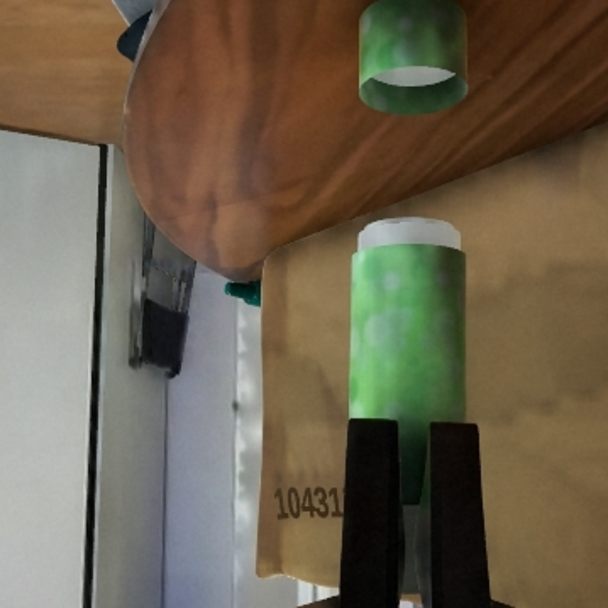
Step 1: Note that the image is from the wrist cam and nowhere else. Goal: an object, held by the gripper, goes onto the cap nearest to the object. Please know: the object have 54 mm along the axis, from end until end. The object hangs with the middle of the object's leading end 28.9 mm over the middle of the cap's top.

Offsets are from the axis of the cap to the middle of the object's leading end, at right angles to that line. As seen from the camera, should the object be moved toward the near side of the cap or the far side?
far
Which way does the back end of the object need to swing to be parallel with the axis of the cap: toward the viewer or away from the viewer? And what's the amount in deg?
1° toward
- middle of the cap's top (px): x=413, y=65
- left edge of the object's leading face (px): x=358, y=229
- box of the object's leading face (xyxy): [358, 214, 459, 241]
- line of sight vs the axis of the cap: 63°
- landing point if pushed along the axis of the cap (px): x=407, y=60
